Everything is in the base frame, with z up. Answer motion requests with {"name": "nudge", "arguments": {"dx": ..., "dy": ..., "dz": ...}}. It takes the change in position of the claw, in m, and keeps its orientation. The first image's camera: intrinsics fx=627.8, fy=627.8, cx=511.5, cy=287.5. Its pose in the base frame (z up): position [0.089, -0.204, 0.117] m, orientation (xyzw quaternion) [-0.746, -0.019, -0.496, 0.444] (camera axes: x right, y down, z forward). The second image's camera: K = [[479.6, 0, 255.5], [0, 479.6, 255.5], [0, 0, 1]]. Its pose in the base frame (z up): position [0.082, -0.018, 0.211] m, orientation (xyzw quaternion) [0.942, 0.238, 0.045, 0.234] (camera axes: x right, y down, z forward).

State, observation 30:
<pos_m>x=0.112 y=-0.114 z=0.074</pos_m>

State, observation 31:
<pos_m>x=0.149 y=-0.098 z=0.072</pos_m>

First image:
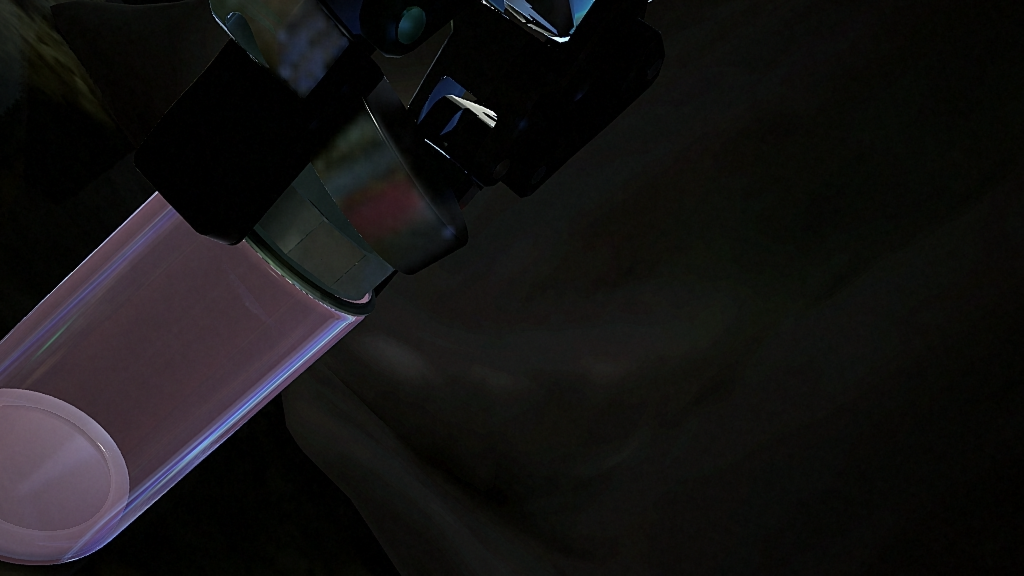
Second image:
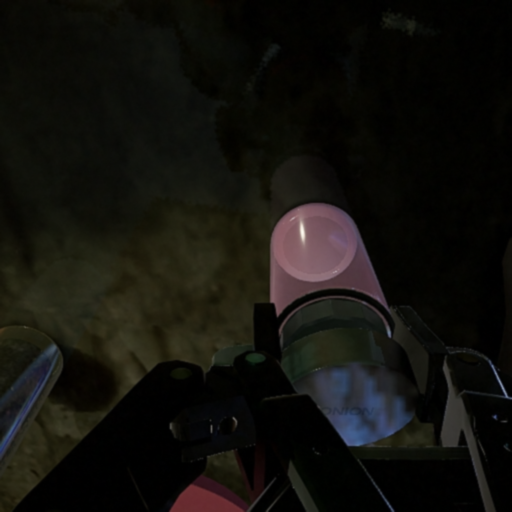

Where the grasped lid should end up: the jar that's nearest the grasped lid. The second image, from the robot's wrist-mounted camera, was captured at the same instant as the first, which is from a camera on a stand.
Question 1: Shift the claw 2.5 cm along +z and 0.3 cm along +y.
{"name": "nudge", "arguments": {"dx": 0.000, "dy": 0.003, "dz": 0.025}}
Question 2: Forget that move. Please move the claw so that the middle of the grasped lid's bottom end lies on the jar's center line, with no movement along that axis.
{"name": "nudge", "arguments": {"dx": 0.000, "dy": 0.000, "dz": 0.000}}
